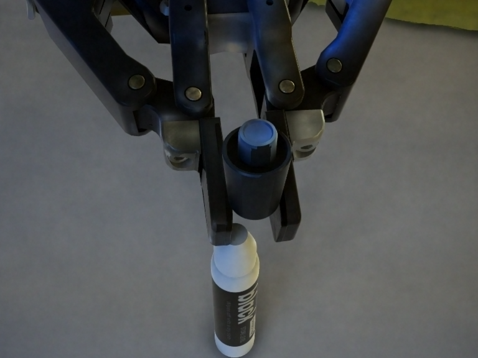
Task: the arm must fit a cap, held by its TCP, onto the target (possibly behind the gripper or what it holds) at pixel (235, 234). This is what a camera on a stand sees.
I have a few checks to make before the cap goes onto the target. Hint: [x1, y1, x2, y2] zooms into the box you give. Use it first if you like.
[160, 120, 320, 280]
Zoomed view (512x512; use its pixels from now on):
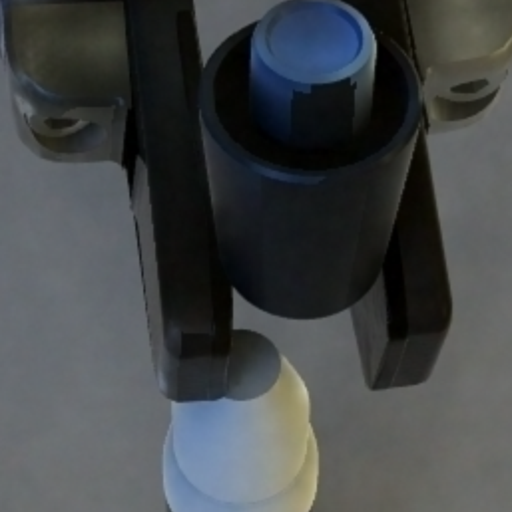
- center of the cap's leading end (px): [301, 254]
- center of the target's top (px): [240, 364]
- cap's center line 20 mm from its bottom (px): [309, 119]
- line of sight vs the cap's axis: 35°
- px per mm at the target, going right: 10.0
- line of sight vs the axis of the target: 26°
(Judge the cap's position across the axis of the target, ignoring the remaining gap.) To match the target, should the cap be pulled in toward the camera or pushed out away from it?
Pulled in
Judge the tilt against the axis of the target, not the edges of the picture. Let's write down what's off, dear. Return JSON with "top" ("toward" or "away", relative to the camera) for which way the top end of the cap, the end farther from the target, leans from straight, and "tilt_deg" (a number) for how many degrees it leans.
{"top": "away", "tilt_deg": 6}
